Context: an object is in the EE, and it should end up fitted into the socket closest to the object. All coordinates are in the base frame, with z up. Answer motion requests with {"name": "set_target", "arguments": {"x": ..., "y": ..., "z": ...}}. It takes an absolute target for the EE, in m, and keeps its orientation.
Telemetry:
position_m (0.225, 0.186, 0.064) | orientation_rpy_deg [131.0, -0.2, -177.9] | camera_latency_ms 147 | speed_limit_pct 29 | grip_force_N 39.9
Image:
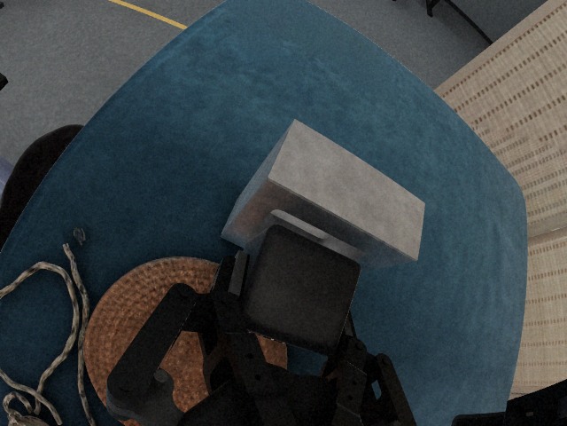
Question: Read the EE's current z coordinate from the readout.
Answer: 0.064 m
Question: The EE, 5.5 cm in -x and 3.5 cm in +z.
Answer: {"name": "set_target", "arguments": {"x": 0.170, "y": 0.186, "z": 0.099}}
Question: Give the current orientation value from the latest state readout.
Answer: [131.0, -0.2, -177.9]
